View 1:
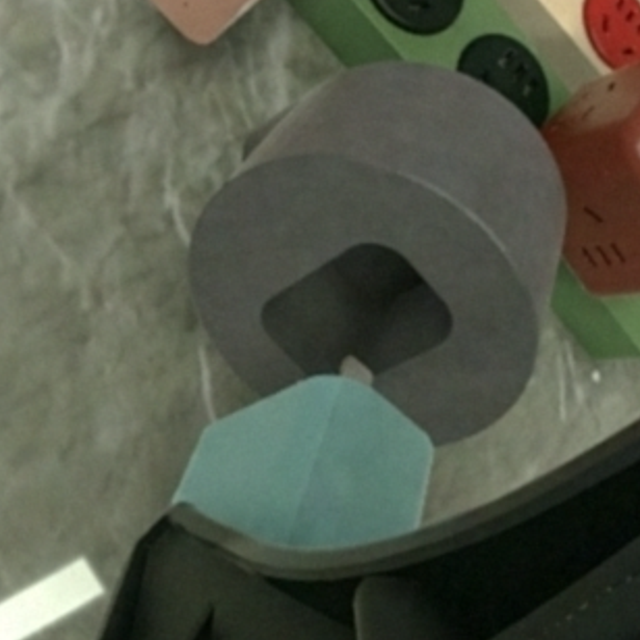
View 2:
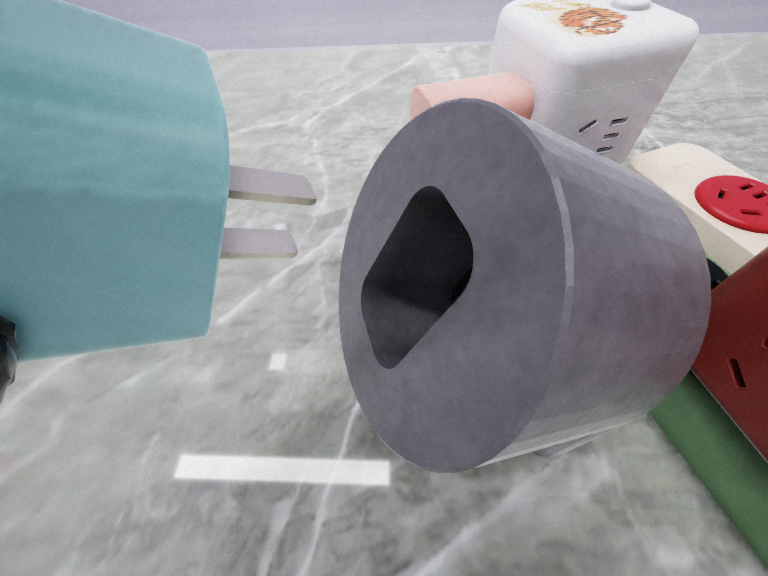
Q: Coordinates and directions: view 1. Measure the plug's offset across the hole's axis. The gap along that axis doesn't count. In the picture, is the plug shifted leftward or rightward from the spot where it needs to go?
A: It's shifted rightward.
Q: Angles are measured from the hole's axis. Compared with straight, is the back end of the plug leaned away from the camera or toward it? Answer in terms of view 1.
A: Away from the camera
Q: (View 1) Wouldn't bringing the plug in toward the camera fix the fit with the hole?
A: No
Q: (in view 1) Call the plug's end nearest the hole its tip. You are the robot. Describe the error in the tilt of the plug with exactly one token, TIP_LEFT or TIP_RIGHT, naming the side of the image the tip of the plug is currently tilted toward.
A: TIP_LEFT
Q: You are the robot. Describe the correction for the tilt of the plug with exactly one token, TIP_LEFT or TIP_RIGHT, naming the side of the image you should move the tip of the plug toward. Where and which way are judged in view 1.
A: TIP_RIGHT
